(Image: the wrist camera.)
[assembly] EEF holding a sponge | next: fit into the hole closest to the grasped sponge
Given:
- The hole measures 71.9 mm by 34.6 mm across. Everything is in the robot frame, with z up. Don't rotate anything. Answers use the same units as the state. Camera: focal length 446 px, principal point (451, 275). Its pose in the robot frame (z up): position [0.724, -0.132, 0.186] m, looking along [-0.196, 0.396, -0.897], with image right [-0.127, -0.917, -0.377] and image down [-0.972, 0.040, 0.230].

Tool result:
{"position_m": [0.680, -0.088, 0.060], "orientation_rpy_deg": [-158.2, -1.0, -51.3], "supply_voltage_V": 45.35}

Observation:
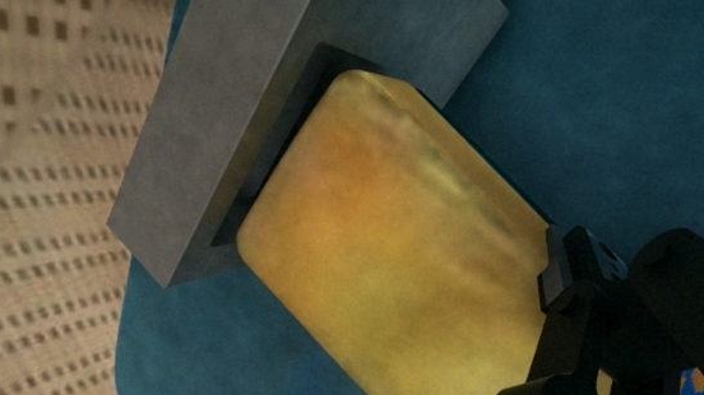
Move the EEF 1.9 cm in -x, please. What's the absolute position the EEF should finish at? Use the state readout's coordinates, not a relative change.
[0.661, -0.088, 0.060]
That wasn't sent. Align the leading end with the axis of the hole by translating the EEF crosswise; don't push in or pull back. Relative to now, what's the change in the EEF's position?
[-0.002, 0.003, 0.000]
